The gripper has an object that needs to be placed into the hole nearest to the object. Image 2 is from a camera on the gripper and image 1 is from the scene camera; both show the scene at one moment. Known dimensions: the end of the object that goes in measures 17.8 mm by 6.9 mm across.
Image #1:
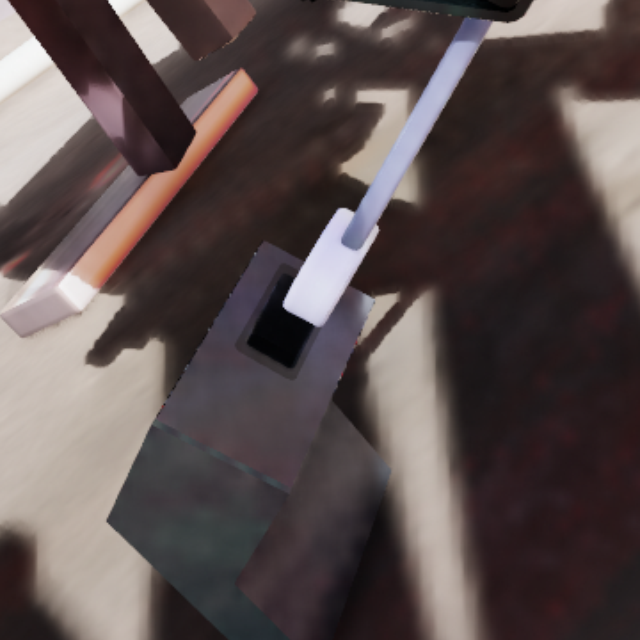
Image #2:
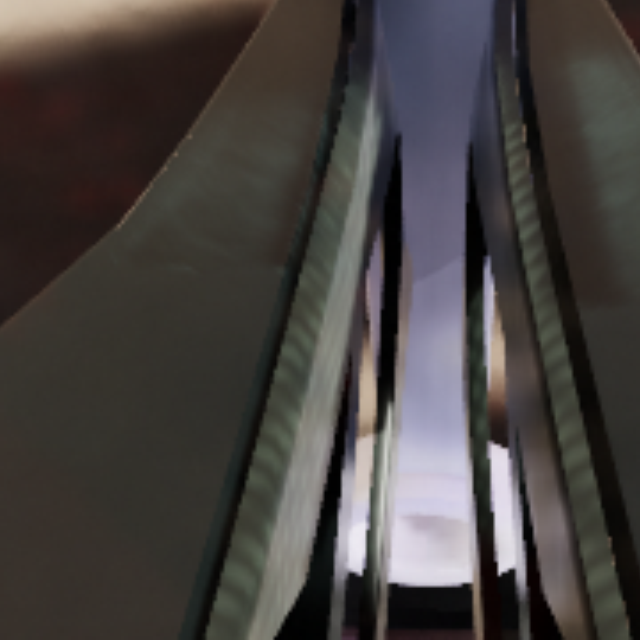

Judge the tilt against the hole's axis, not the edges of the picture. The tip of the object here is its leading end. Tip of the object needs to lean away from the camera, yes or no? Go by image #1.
Yes
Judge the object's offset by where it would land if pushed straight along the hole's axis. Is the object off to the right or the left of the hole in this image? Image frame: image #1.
The right
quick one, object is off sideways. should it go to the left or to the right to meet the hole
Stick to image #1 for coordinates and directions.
to the left
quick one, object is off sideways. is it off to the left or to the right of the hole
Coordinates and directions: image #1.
to the right
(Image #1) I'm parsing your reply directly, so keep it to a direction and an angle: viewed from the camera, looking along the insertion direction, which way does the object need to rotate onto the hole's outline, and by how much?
counterclockwise 3°
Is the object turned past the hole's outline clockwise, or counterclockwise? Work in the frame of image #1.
clockwise
